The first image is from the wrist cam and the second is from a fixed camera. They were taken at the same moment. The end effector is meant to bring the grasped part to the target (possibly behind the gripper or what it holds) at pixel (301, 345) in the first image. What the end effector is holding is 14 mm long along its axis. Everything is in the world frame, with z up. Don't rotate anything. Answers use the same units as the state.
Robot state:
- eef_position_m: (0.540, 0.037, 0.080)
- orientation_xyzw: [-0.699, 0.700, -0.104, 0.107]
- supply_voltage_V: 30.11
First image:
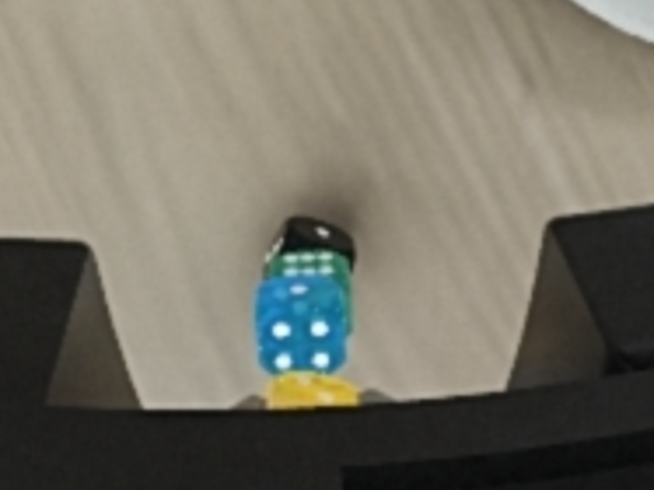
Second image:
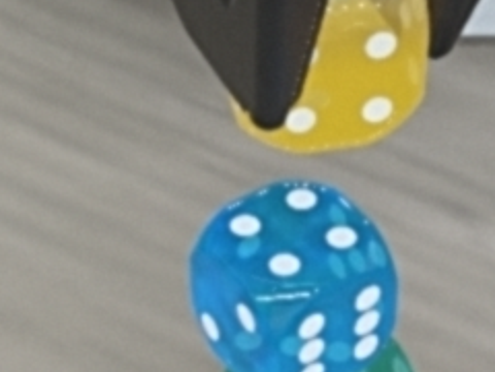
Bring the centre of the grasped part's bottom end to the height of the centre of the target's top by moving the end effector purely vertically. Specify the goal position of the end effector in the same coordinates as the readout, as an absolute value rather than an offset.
(0.540, 0.037, 0.064)
